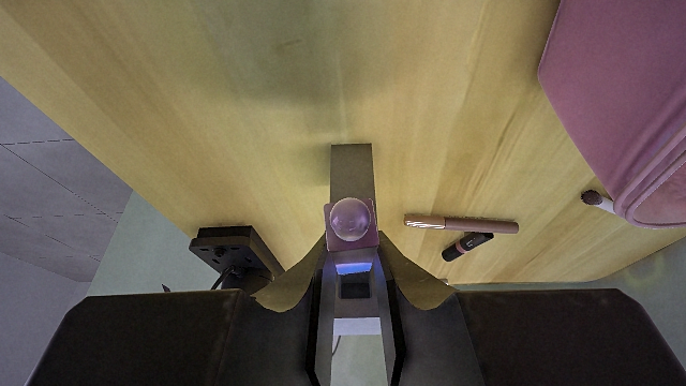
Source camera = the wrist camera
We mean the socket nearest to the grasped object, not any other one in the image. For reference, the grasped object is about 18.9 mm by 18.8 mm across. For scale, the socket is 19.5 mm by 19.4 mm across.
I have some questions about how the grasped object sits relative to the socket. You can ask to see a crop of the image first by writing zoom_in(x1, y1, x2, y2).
zoom_in(220, 170, 430, 380)
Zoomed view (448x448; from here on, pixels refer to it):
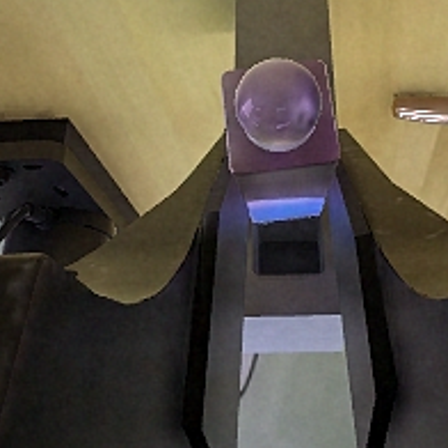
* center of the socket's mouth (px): (287, 238)
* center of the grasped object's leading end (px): (282, 184)
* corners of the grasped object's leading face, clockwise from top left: (244, 154), (311, 145), (321, 214), (252, 223)
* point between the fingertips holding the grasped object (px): (282, 126)
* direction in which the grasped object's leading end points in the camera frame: [0.04, 0.36, 0.93]
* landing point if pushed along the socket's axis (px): (283, 200)

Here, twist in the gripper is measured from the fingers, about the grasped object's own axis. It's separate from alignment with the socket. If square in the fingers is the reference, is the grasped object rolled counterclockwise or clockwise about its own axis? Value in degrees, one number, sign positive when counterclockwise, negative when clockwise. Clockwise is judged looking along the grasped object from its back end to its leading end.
5.8

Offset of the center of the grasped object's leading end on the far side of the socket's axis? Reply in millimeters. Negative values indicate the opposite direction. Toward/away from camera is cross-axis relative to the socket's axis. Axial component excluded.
11

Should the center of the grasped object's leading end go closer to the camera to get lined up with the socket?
yes

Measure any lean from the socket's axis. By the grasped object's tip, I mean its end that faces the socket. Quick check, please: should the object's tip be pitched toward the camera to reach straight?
Yes

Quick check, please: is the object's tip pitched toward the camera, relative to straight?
No

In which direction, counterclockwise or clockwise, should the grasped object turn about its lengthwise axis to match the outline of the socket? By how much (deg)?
clockwise, 6.1°

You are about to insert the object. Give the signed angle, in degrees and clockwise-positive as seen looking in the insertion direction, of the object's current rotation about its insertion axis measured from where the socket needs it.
-6.1°

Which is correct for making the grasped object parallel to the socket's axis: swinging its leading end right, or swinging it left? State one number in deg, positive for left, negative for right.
-0.1
